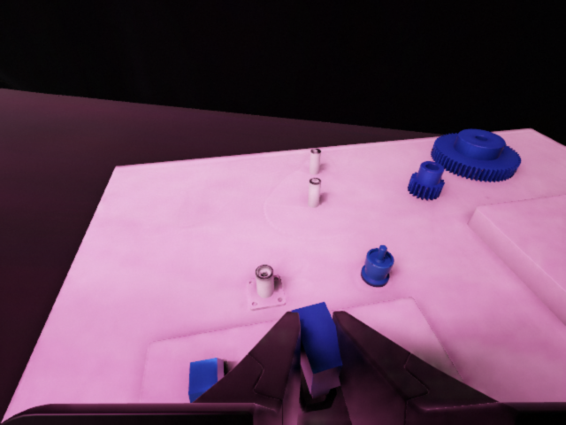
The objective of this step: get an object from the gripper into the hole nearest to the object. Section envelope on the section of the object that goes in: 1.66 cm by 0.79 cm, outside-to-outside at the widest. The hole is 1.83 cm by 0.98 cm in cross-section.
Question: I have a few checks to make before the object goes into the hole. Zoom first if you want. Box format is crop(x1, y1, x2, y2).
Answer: crop(260, 295, 390, 425)
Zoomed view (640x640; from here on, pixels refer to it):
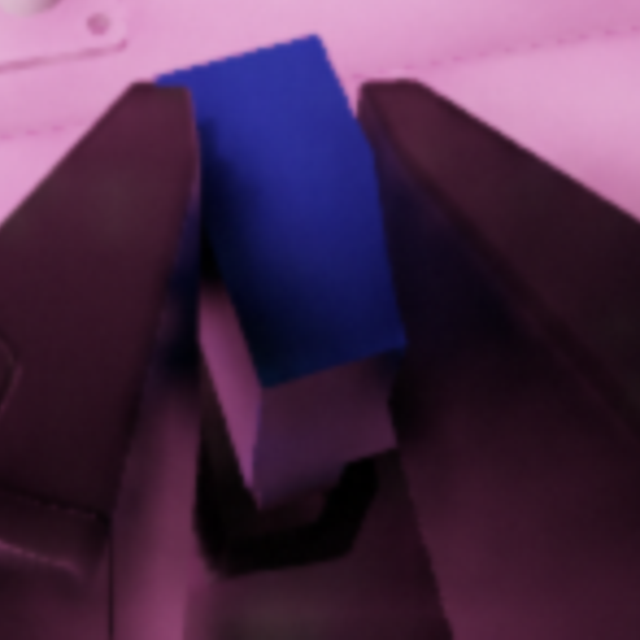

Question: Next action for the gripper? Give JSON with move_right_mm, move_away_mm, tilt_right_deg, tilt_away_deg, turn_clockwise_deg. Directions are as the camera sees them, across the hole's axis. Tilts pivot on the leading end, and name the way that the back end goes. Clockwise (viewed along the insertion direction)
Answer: {"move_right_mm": -0.5, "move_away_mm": -0.5, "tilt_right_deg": 1, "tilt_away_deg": 0, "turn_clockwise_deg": 5}

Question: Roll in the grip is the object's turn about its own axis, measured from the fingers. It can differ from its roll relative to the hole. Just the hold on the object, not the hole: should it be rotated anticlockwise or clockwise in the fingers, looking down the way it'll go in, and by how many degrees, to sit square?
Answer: Clockwise, 16°
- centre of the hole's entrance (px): (260,394)
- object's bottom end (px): (270,376)
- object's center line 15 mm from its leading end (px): (282,281)
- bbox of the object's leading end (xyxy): [186, 264, 352, 508]
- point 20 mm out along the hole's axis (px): (279,269)
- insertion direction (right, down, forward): [0.00, 0.76, 0.65]
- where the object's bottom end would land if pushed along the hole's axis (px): (268,389)
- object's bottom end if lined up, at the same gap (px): (262,381)
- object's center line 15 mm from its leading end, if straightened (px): (285,283)
